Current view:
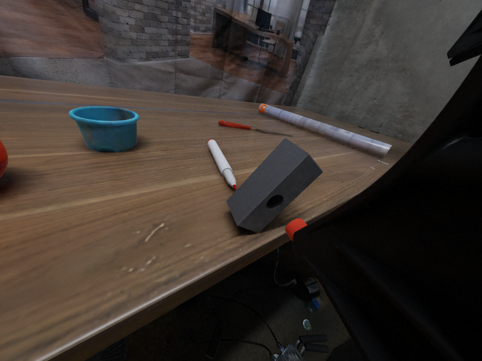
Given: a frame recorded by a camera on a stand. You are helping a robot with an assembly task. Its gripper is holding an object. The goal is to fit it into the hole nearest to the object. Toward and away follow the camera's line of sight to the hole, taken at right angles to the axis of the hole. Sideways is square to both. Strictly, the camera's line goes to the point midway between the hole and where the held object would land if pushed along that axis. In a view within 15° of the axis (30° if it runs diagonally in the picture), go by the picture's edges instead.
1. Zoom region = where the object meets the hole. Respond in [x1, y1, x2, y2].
[240, 160, 340, 260]
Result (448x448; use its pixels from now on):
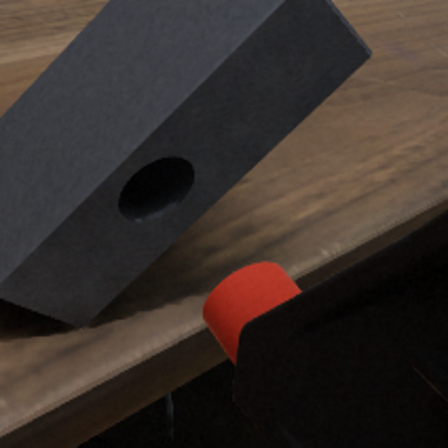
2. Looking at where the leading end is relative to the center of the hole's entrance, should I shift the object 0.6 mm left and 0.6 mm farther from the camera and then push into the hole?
Yes. It's already straight, so go ahead.
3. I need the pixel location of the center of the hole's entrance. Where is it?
(156, 190)
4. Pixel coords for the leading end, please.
(242, 293)
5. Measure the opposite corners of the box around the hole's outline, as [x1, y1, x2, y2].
[118, 156, 194, 222]
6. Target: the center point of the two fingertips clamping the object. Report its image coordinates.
(284, 351)
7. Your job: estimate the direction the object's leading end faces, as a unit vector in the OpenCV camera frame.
[-0.34, -0.57, 0.75]
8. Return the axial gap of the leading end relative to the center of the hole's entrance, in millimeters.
26.4 mm
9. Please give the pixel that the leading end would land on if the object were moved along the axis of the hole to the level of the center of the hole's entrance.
(158, 186)
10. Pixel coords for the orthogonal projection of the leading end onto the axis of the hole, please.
(240, 297)
